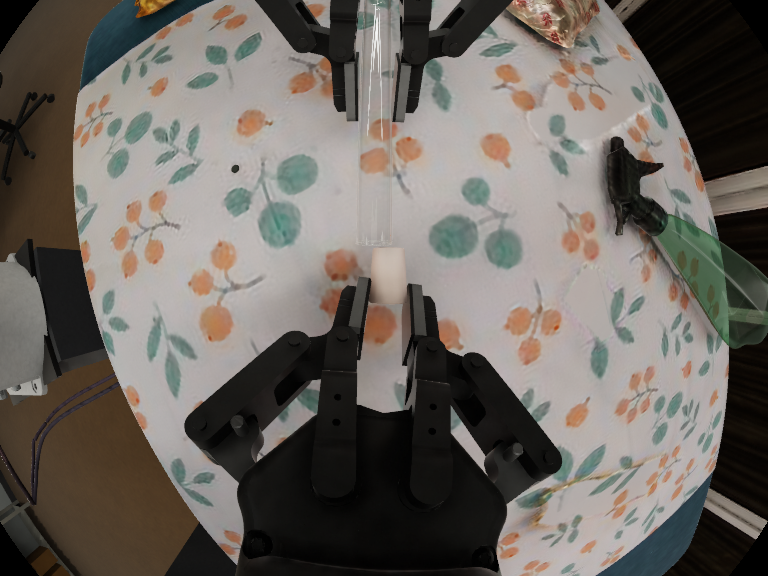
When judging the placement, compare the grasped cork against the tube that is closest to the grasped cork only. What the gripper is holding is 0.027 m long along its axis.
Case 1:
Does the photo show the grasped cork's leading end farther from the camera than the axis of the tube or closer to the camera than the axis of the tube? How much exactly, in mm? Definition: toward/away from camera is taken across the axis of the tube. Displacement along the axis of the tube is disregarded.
Hard to tell from this view: probably between 21.0 mm closer and 1.0 mm closer. I'd look again from closer, or from another side.

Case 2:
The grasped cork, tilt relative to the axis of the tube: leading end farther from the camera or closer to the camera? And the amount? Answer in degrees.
Closer, 2 degrees

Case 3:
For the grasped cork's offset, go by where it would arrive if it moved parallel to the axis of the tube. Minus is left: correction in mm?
-7.5 mm

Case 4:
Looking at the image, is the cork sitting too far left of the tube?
No
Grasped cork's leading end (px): [388, 248]
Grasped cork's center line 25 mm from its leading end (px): [388, 298]
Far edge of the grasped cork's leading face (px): [388, 249]
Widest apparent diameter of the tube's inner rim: 32 px
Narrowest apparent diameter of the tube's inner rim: 4 px
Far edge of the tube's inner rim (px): [374, 245]
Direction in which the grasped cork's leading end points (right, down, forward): [0.01, -1.00, -0.07]
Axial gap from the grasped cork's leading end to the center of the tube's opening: 3.3 mm
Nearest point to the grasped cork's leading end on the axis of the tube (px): [374, 250]
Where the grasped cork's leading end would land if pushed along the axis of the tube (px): [388, 241]
